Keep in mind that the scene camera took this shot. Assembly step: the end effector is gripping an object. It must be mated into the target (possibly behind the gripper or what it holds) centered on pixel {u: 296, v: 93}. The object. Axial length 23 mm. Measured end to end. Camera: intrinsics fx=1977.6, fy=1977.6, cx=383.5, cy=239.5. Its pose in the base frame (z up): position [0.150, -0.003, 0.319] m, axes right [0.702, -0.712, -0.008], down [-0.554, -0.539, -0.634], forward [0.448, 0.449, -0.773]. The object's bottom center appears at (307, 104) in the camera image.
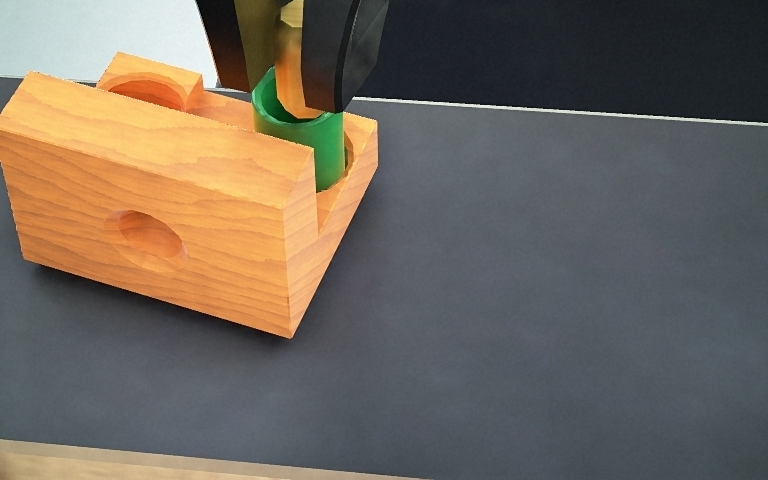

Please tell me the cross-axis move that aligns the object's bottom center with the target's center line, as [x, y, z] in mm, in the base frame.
[2.3, 5.6, 0.0]
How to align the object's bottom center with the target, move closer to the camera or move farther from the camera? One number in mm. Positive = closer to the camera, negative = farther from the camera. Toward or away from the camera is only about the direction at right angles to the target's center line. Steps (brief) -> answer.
Bottom at (307, 104), target at (296, 93)
Gap along the axis ≈ 2.5 mm
Pushed straight in, it lands at (307, 113)
Its miss has a component of 21.4 px closer to the camera
Scale that way ≈ 3.73 px/mm
Offset = 21.4 / 3.73 = 5.7 mm
=> -5.7
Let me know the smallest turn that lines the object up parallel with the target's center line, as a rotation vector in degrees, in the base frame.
[4, -3, 0]
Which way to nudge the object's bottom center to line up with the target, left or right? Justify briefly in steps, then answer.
Bottom at (307, 104), target at (296, 93)
Gap along the axis ≈ 2.5 mm
Pushed straight in, it lands at (307, 113)
Its miss has a component of 10.3 px right
Scale that way ≈ 5.12 px/mm
Offset = 10.3 / 5.12 = 2.0 mm
=> left
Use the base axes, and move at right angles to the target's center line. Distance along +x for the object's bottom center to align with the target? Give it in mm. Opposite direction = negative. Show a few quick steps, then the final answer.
Move right ≈ -2.0 mm, along [0.75, -0.66, 0.00]
Move farther from the camera ≈ 5.7 mm, along [0.66, 0.75, 0.00]
x: -2.0 × 0.75 + 5.7 × 0.66 = 2.3 mm
=> 2.3
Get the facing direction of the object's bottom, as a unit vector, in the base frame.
[-0.05, -0.06, -1.00]
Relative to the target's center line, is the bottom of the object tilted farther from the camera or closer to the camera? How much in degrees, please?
closer, 4°
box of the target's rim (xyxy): [257, 65, 335, 121]
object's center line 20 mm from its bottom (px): (302, 25)
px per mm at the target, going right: 5.1
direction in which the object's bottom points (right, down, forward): [0.02, 0.69, 0.72]
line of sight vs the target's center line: 44°
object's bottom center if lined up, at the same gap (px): (295, 84)
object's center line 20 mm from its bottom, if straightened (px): (303, 31)
